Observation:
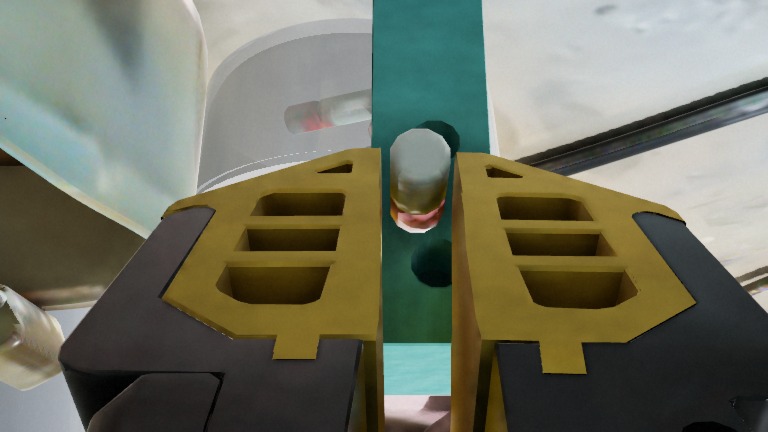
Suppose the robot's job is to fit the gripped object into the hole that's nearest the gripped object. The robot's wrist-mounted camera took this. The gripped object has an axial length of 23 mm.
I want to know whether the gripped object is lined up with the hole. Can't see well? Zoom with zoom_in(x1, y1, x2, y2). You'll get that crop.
zoom_in(270, 60, 570, 360)
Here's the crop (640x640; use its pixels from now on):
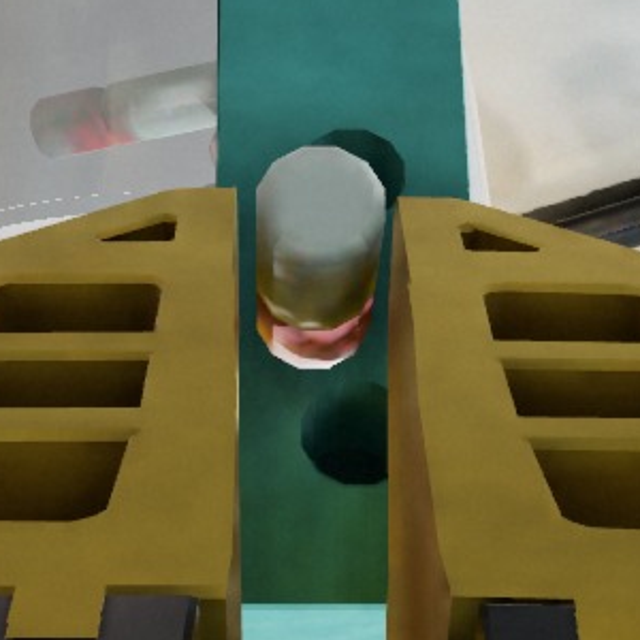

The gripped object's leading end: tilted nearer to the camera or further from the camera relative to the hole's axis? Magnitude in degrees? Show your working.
Leading end at (312, 320)
20 mm back along its center line: (319, 214)
If it were straight, that would be at (320, 182)
The difference has a component of 31.1 px nearer to the camera
At about 13.54 px/mm, that's 31.1 / 13.54 = 2.3 mm
Its back end leans asin(2.3 / 20) = 7° that way, so its leading end points further from the camera
So: further, 7 degrees

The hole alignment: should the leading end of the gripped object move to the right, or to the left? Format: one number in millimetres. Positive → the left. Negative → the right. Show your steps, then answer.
Leading end at (312, 320), hole at (358, 432)
Gap along the axis ≈ 10.1 mm
Pushed straight in, it lands at (309, 378)
Its miss has a component of 53.1 px to the left
Scale that way ≈ 12.92 px/mm
Offset = 53.1 / 12.92 = 4.1 mm
So: -4.1

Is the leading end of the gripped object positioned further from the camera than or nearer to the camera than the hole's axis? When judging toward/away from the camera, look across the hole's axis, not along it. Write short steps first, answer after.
Leading end at (312, 320), hole at (358, 432)
Gap along the axis ≈ 10.1 mm
Pushed straight in, it lands at (309, 378)
Its miss has a component of 50.0 px further from the camera
Scale that way ≈ 11.79 px/mm
Offset = 50.0 / 11.79 = 4.2 mm
So: further
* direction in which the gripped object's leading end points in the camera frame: [0.01, 0.33, 0.94]
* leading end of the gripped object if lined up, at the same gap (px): (364, 377)
